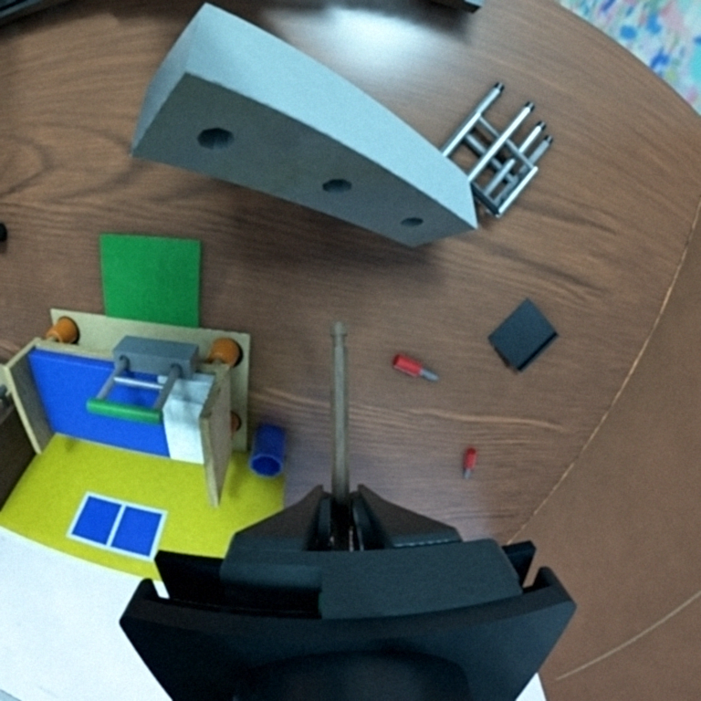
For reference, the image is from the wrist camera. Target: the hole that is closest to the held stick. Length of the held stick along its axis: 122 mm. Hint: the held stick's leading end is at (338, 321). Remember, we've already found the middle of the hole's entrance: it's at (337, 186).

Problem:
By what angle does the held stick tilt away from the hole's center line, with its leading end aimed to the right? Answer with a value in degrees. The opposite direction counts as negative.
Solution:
+3

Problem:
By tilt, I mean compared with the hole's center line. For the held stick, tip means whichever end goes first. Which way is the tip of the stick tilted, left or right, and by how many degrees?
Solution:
Right, 3 degrees

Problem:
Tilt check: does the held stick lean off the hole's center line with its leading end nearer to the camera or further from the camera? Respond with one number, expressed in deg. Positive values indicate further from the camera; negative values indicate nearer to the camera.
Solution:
-1

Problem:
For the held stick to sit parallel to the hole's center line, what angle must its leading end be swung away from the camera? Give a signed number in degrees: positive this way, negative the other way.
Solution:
+1
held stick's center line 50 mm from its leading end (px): (339, 436)
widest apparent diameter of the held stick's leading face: 16 px
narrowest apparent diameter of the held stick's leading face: 2 px
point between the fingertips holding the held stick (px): (340, 496)
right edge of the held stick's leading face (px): (346, 321)
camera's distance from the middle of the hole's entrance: 18.1 cm
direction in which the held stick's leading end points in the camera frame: [-0.01, -1.00, 0.05]
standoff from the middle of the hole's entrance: 66.1 mm
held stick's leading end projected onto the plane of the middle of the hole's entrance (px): (330, 187)
